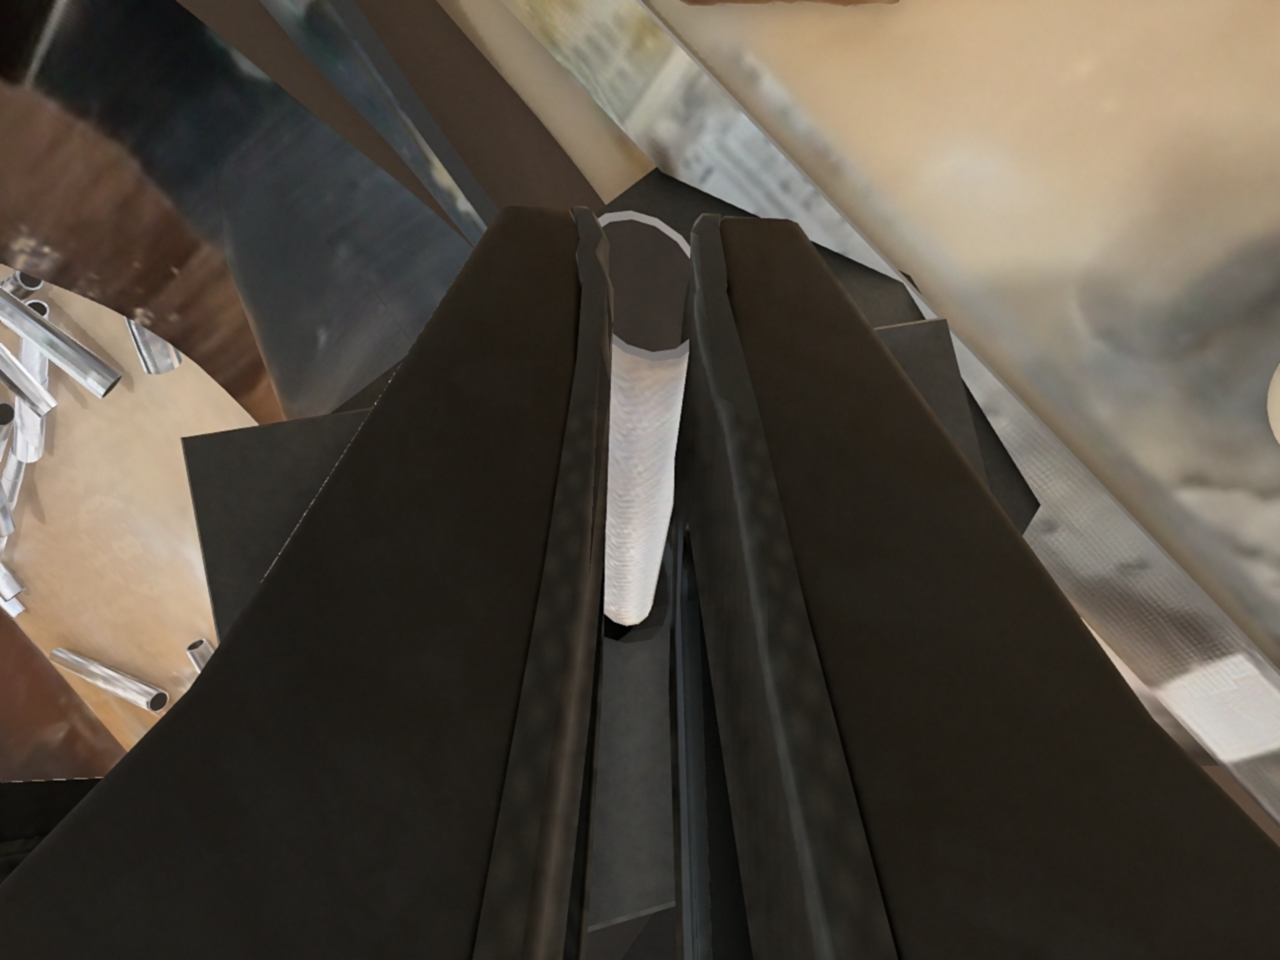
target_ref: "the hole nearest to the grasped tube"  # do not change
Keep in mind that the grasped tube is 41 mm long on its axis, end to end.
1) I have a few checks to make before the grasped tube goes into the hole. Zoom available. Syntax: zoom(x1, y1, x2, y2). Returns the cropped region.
zoom(400, 350, 890, 840)
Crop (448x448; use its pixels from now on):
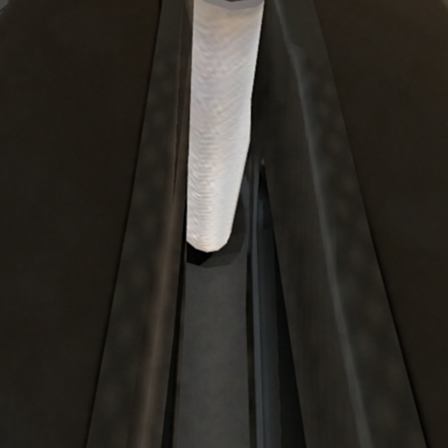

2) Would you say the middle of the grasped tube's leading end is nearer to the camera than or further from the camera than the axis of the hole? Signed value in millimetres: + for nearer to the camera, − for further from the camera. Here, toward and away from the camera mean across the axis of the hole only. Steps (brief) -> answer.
Leading end at (202, 216), hole at (202, 195)
Gap along the axis ≈ 2.3 mm
Pushed straight in, it lands at (195, 219)
Its miss has a component of 14.4 px nearer to the camera
Scale that way ≈ 11.2 px/mm
Offset = 14.4 / 11.2 = 1.3 mm
Final answer: +1.3

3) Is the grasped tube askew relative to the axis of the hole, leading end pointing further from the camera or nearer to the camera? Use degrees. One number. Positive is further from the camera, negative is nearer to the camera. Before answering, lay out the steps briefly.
Leading end at (202, 216)
30 mm back along its center line: (214, 44)
If it were straight, that would be at (333, 174)
The difference has a component of 56.9 px nearer to the camera
At about 15.83 px/mm, that's 56.9 / 15.83 = 3.6 mm
Its back end leans asin(3.6 / 30) = 7° that way, so its leading end points further from the camera
Final answer: +7

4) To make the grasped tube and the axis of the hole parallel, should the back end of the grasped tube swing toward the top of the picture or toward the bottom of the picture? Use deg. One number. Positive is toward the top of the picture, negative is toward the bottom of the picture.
-19
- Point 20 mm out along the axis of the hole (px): (276, 167)
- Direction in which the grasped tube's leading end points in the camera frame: [-0.04, 0.42, 0.91]
